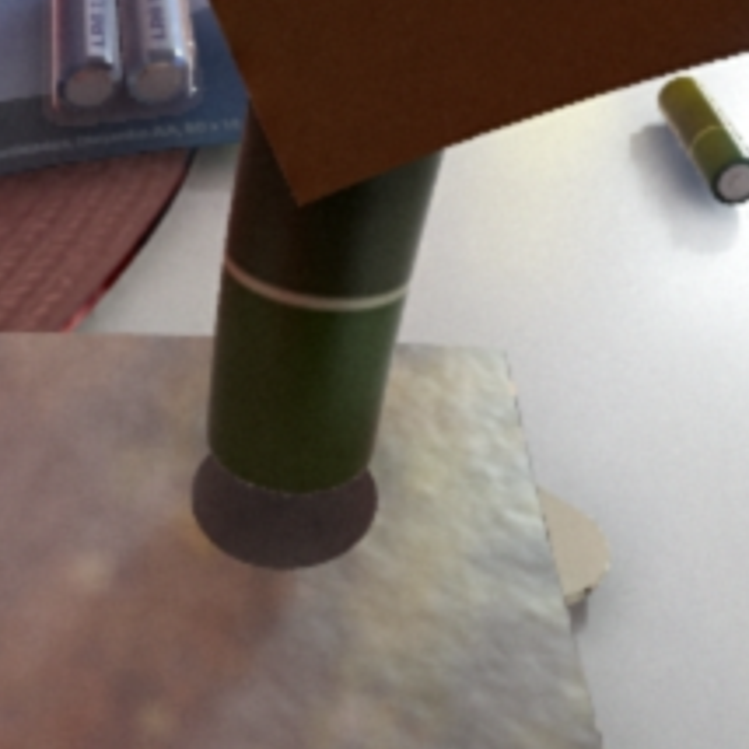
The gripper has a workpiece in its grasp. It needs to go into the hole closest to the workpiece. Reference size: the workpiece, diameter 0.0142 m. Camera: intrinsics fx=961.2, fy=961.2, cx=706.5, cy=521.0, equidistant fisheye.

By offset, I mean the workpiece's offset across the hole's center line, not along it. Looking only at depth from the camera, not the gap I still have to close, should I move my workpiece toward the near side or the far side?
Toward the near side.
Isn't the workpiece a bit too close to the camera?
No
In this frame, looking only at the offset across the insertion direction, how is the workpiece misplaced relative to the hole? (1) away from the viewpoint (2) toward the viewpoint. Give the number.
1
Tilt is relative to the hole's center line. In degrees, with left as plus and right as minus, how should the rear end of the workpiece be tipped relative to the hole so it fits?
+4°
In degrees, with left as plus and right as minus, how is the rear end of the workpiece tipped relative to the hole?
-4°
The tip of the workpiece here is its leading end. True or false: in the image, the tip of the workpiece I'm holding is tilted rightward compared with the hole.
False
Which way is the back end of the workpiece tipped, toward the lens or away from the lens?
Away from the lens
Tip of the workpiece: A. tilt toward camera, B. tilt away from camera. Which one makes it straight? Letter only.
B
